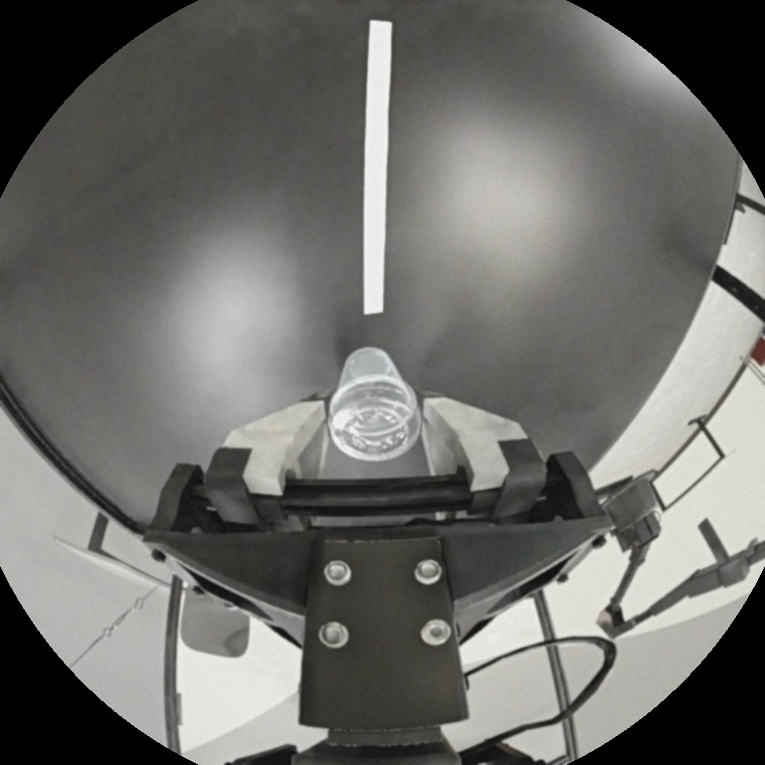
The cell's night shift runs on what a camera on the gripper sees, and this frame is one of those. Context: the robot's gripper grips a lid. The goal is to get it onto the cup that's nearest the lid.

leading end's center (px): (374, 422)
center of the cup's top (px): (373, 409)
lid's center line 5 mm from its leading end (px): (375, 429)
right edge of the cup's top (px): (416, 404)
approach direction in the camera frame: [-0.11, -0.66, 0.74]
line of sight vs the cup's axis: 47°
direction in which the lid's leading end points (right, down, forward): [-0.04, -0.58, 0.81]
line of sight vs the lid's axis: 44°
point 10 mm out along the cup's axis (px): (375, 424)
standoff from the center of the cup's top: 4.5 mm
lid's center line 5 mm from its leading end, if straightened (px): (375, 430)
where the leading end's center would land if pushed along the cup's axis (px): (374, 416)

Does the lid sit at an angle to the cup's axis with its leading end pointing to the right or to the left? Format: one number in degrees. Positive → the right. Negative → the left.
+4

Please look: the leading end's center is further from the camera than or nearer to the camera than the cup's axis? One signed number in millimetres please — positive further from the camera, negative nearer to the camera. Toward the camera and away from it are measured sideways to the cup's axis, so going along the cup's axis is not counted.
+4.8

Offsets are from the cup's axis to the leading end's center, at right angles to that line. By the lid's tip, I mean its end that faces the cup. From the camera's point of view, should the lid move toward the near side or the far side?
Toward the near side.

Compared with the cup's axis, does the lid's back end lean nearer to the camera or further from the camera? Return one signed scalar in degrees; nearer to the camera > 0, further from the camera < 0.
+6

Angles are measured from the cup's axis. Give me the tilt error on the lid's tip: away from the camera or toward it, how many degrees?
Away from the camera, 6°
